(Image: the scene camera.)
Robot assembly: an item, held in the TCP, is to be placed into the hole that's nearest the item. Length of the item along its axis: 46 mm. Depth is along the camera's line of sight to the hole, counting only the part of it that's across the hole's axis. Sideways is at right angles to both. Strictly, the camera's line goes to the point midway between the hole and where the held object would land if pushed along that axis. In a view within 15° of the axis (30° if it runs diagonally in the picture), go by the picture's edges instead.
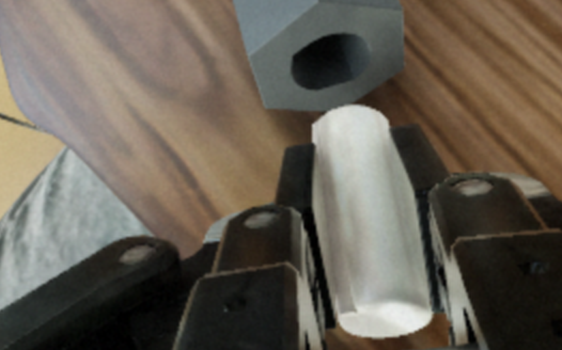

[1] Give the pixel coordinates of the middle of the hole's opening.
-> (329, 62)
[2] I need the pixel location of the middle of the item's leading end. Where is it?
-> (348, 127)
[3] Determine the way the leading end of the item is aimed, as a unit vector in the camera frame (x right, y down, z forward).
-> [0.01, -0.75, 0.66]
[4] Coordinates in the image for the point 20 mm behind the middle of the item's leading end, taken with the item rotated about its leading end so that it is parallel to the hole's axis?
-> (375, 201)
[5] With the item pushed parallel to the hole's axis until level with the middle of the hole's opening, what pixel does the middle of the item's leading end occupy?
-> (334, 90)
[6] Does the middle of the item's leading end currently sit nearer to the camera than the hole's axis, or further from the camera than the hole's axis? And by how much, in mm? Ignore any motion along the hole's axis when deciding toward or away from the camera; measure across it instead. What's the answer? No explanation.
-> 10 mm further
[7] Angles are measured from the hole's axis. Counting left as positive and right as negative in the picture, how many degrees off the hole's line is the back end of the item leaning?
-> 8°
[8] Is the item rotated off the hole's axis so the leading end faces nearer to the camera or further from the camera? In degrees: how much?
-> 4° further
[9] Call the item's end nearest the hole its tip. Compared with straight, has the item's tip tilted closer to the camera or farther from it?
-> Farther from the camera.
